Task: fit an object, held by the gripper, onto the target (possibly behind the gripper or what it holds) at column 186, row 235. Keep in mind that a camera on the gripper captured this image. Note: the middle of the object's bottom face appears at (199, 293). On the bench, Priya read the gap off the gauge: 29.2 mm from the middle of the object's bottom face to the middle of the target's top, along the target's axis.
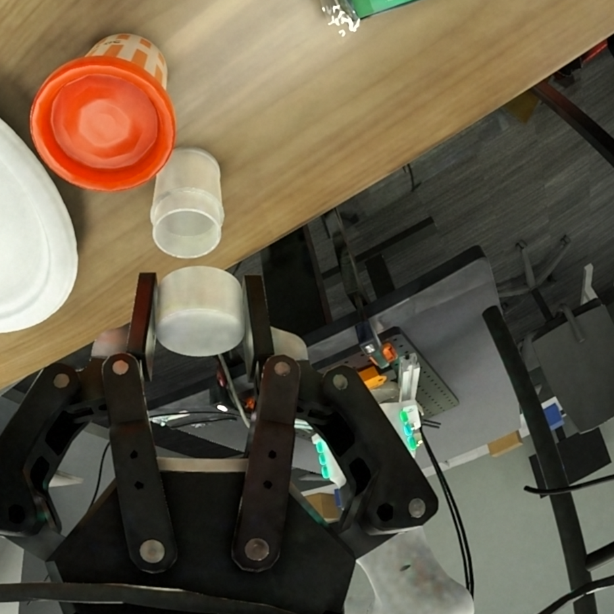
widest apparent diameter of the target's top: 68 px
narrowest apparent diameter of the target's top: 50 px
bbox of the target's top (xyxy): [152, 208, 220, 258]
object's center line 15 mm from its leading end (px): (199, 325)
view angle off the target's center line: 44 degrees
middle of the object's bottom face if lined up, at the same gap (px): (184, 287)
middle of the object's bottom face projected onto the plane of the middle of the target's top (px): (199, 240)
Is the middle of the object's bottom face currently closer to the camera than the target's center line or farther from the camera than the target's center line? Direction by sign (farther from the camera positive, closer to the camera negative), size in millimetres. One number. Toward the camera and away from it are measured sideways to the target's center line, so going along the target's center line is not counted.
3
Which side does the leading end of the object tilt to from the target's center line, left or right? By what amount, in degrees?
0 degrees
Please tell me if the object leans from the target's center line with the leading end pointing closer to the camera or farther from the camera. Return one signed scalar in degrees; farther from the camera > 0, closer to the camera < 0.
-1
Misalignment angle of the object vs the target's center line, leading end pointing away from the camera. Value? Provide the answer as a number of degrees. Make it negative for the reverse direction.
-1
